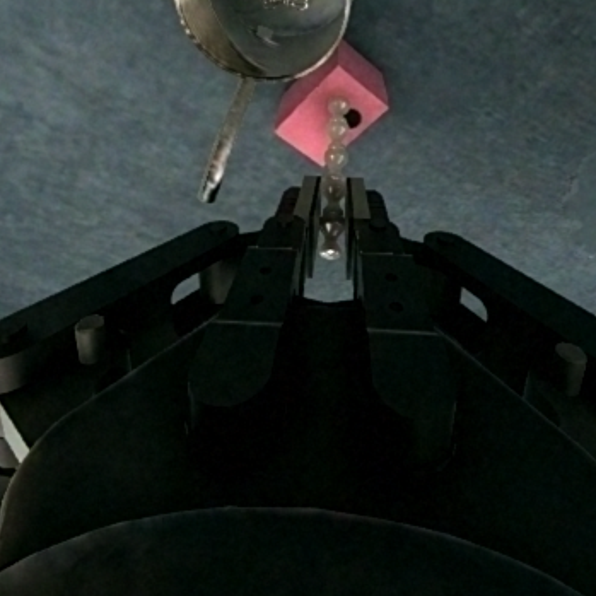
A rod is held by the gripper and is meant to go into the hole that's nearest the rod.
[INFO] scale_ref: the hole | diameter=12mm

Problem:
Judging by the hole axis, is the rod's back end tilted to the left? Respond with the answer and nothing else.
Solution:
yes
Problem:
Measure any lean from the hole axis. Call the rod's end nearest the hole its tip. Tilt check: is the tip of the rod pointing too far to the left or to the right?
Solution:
right
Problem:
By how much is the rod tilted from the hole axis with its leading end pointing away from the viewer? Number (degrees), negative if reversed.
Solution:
-18
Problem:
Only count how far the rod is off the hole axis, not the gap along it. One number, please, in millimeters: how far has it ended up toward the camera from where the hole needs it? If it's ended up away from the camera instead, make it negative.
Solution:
+11.2 mm
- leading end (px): (339, 102)
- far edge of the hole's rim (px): (350, 128)
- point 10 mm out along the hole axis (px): (350, 129)
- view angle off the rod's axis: 47 deg
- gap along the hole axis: 2.0 mm
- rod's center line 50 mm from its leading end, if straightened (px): (338, 163)
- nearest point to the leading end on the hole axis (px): (349, 120)
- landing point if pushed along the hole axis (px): (339, 100)
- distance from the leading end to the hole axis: 12.4 mm
